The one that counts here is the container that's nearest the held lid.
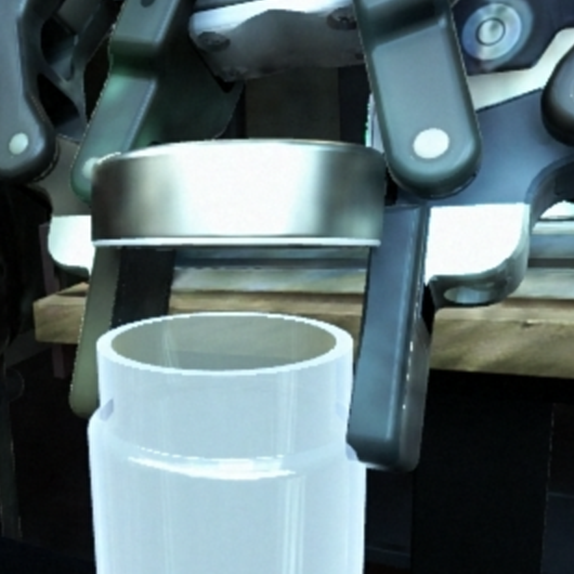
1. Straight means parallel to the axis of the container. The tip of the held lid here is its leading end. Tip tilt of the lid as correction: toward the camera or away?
As correction, the tip should be tilted 8.6° away from the camera.
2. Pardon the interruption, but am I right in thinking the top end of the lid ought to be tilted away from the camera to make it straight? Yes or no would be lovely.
No
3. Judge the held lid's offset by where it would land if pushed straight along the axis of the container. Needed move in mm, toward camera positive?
6 mm
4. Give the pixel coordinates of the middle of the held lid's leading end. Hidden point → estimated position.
[229, 247]
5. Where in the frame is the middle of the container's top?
[219, 338]
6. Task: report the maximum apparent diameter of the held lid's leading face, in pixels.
291 px
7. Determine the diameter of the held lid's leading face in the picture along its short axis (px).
8 px
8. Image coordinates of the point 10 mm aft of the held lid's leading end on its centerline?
[231, 183]
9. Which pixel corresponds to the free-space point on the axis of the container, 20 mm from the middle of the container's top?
[216, 209]
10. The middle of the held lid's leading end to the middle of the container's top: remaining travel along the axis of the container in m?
0.013 m
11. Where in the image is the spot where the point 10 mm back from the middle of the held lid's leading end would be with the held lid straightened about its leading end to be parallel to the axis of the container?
[228, 183]
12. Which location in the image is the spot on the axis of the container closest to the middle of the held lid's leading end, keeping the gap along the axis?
[217, 252]
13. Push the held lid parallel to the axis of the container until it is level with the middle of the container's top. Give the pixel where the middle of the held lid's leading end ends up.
[230, 328]
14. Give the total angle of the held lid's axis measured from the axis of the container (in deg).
9.0 degrees
